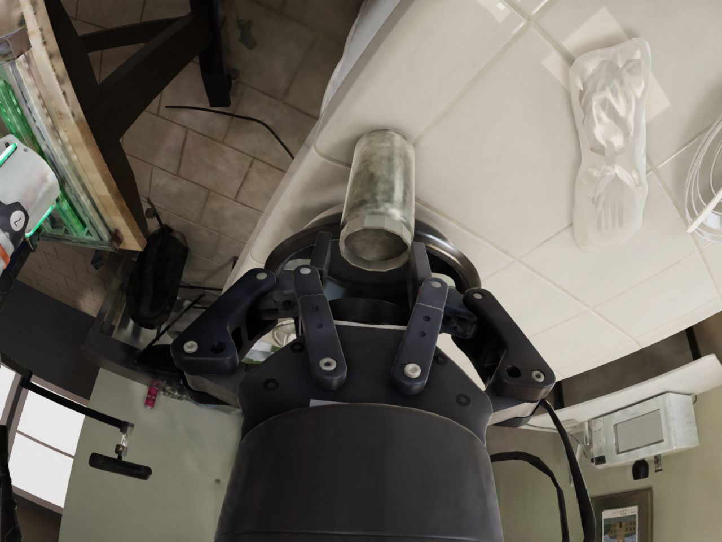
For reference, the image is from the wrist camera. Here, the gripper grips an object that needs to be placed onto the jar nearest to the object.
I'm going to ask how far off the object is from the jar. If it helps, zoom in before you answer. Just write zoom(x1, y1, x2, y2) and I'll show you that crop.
zoom(270, 170, 480, 380)
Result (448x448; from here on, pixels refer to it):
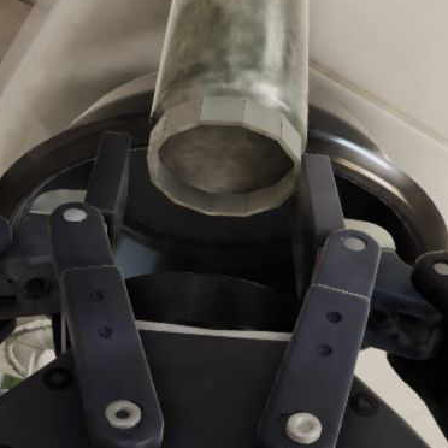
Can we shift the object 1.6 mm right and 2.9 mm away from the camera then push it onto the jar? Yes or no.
No. That move goes the wrong way. Swing the object's back end 9° towards the camera, pivoting on its leading end. Shift the object 1.6 mm right and 2.9 mm towards the camera. Then slide it straight on.
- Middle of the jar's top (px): [223, 172]
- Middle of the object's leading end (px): [203, 309]
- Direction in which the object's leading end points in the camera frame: [0.10, -0.89, 0.43]
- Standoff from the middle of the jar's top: 37.1 mm
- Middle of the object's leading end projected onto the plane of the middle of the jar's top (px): [216, 178]
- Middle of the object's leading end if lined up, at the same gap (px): [211, 304]
